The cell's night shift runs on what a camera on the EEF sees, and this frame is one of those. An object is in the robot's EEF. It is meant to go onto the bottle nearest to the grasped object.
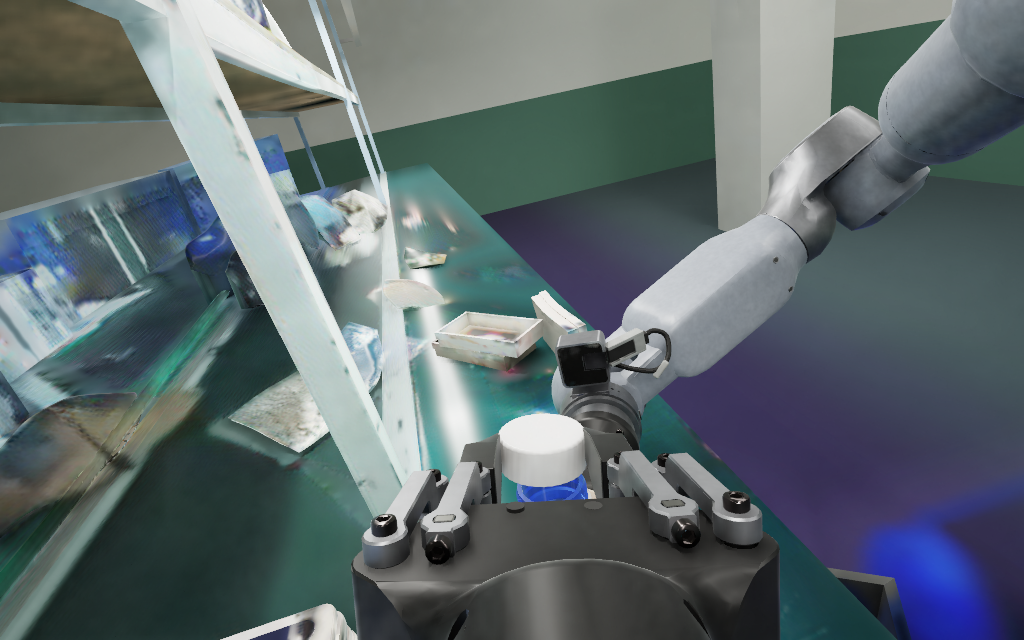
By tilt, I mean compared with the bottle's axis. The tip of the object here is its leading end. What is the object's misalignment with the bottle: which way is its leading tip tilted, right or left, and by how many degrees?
Left, 8 degrees
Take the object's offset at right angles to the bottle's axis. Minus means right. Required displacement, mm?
-1.2 mm
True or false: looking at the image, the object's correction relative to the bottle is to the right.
True
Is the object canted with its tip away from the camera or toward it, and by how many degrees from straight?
Tip toward the camera, 9°
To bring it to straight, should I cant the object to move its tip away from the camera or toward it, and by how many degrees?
Tip away from the camera, 9°
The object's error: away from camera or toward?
Toward the camera.
